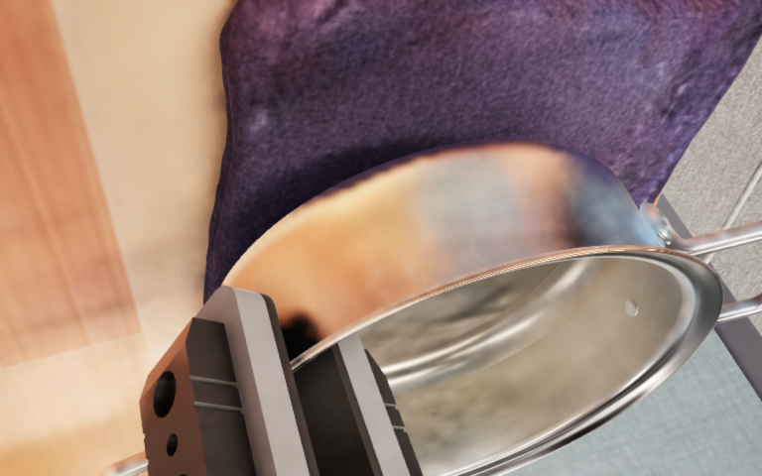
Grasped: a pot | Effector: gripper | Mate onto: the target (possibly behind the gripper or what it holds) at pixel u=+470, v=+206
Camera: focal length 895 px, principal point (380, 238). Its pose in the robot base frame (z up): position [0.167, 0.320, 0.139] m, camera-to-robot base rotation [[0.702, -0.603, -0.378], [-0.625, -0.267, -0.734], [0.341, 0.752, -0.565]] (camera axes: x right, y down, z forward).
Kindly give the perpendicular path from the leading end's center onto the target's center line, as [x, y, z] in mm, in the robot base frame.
[13.2, -10.5, 0.0]
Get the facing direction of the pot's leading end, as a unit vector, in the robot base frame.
[0.06, 0.02, -1.00]
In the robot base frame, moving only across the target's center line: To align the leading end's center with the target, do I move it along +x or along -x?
+x
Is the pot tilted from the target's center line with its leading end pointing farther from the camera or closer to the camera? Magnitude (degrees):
Closer, 2.7 degrees
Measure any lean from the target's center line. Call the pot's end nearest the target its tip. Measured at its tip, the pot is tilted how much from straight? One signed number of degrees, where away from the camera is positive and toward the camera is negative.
-2.7°
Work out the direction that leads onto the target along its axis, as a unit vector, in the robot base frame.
[0.00, 0.00, -1.00]
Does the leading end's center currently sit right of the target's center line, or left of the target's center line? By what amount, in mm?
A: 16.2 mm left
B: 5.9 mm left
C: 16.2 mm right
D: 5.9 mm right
A
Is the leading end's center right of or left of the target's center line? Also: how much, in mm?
Left, 16.2 mm
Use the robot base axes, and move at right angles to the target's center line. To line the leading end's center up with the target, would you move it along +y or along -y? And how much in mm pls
-y, 10.5 mm
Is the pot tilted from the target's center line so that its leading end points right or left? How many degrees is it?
Right, 2.8 degrees
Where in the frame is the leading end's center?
(415, 273)
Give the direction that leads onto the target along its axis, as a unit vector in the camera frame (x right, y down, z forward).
[-0.34, -0.75, 0.56]
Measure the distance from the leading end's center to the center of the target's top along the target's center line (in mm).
11.5 mm
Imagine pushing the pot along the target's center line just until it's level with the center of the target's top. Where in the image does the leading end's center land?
(395, 230)
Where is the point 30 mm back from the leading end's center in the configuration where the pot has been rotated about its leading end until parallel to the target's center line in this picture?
(475, 401)
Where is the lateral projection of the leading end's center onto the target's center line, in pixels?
(493, 247)
